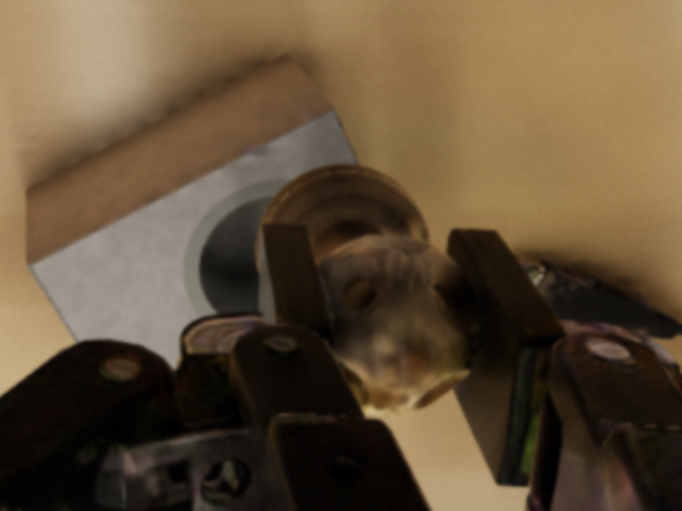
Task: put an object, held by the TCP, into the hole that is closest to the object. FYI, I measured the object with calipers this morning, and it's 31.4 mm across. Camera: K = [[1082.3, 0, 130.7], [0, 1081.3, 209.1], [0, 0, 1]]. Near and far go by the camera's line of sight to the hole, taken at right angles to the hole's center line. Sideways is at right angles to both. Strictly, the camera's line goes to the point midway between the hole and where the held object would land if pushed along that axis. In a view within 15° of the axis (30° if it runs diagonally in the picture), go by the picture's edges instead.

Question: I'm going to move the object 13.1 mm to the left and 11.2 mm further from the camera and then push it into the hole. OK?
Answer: No. Swing the object's back end 13° further from the camera, pivoting on its leading end. Then make that move, and push it straight in.
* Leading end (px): (340, 247)
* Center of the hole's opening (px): (273, 265)
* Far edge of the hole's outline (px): (306, 322)
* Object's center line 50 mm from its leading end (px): (393, 335)
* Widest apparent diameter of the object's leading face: 172 px
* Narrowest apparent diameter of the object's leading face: 163 px
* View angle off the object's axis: 17°
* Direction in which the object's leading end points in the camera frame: [0.04, -0.21, 0.98]
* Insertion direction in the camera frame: [-0.09, -0.39, 0.92]
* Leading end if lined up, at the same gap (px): (303, 325)
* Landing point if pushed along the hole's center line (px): (306, 194)
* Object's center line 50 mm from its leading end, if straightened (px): (434, 395)
